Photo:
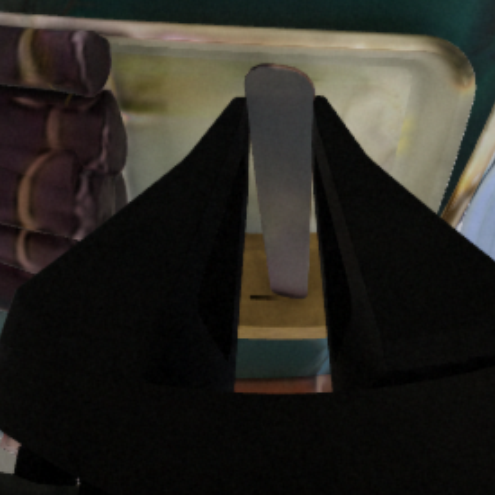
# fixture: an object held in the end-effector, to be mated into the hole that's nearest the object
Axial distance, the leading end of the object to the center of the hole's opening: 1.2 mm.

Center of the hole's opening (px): (269, 297)
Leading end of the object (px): (289, 296)
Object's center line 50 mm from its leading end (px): (287, 255)
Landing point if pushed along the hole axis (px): (289, 297)
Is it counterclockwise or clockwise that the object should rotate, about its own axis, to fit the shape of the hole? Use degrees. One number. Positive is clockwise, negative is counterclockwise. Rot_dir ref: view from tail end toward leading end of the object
-12.3
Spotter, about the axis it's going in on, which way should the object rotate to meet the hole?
Counterclockwise
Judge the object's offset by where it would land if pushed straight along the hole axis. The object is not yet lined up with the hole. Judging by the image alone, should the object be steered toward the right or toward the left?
Toward the left
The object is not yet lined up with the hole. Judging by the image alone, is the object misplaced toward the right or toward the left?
Toward the right
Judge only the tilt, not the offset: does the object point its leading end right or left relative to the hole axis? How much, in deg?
Right, 0.1°
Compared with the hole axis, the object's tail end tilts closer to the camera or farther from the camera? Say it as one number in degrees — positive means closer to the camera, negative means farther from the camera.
-3.6
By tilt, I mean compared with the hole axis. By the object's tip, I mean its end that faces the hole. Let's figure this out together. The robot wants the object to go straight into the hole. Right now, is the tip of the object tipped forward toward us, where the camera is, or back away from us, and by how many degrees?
Forward toward us, 3.6 degrees.
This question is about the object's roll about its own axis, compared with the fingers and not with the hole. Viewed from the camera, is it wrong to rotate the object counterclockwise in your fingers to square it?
No
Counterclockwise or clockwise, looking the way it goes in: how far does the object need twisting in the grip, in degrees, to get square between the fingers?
counterclockwise, 12.6 degrees
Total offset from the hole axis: 9.8 mm
